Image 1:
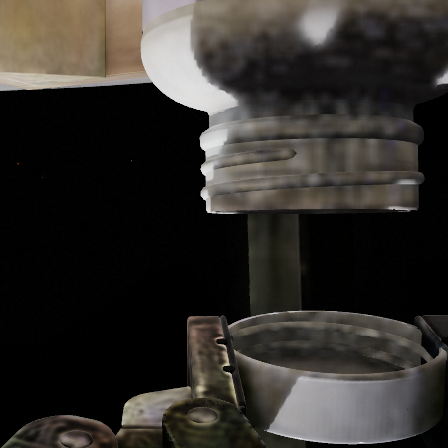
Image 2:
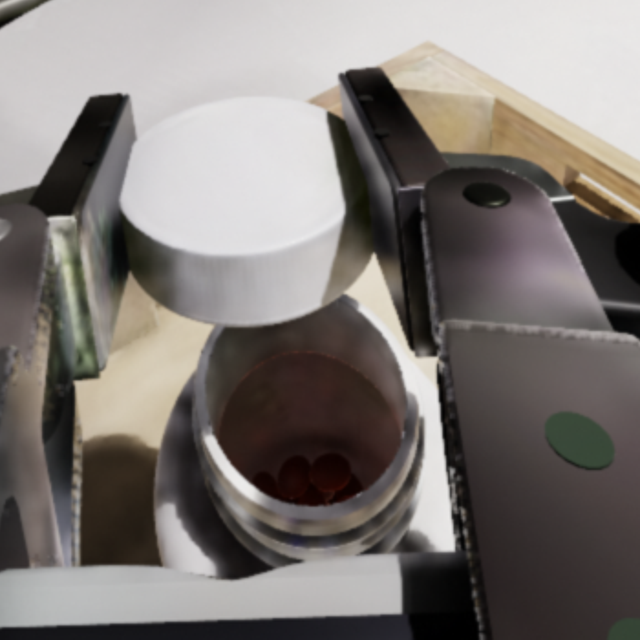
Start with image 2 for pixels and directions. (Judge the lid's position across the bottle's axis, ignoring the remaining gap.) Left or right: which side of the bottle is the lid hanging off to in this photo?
left
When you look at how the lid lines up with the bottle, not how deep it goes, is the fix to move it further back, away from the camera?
No
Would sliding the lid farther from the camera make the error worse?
Yes
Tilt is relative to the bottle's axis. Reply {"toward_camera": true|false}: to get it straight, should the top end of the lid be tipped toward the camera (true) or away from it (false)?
{"toward_camera": true}
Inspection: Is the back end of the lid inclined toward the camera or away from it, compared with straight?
The back end is inclined 10° away from the camera.
